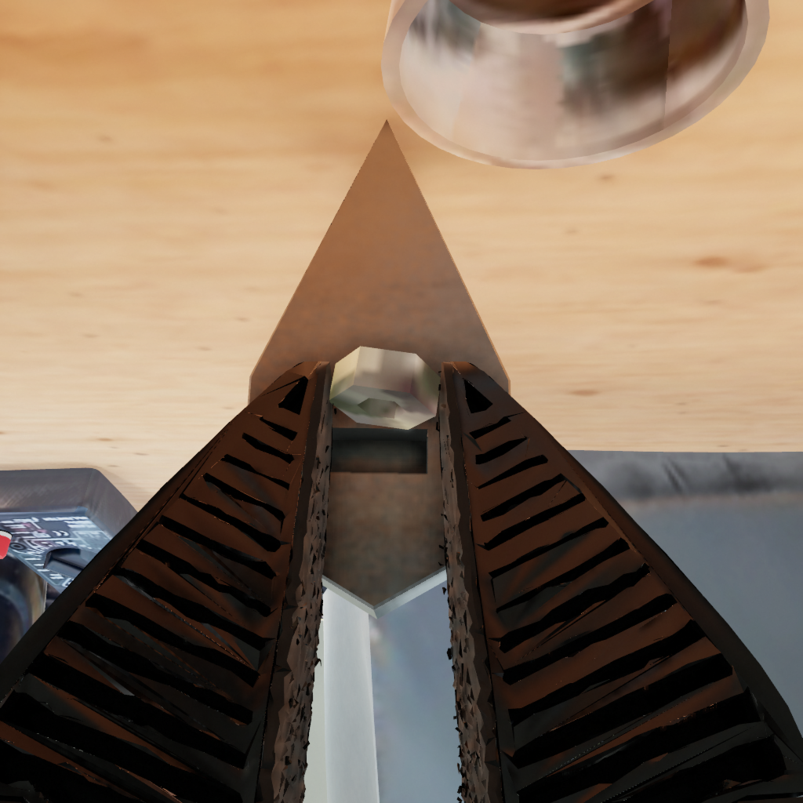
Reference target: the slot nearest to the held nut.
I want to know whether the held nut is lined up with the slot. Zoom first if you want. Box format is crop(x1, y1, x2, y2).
crop(300, 350, 520, 570)
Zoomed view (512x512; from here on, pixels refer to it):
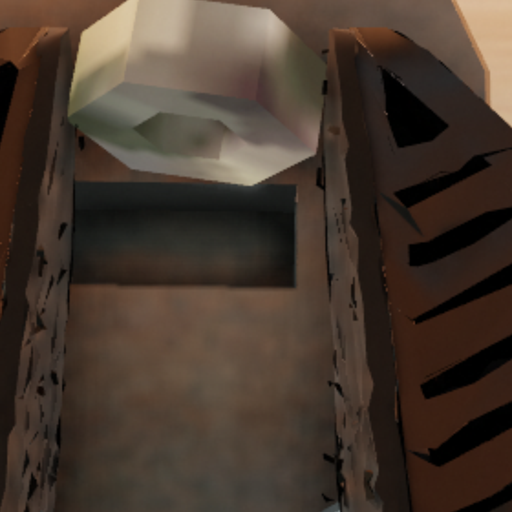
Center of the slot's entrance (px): (180, 234)
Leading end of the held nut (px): (198, 135)
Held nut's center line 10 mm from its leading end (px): (197, 56)
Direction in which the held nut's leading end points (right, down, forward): [-0.01, 0.40, 0.92]
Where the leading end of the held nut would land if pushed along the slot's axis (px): (205, 236)
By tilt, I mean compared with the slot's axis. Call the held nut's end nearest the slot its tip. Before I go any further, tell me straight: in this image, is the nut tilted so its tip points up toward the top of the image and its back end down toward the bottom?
No
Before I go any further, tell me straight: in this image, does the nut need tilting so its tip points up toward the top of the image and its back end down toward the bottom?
Yes
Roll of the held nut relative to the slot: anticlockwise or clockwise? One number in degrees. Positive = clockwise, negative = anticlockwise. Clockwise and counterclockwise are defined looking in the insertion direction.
7
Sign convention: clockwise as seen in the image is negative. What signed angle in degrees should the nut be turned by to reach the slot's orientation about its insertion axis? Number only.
7
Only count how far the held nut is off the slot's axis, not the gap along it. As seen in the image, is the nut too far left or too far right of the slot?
Too far right
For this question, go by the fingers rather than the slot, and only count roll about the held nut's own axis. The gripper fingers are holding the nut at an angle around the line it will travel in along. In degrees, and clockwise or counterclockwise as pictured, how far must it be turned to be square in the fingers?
8 degrees, counterclockwise
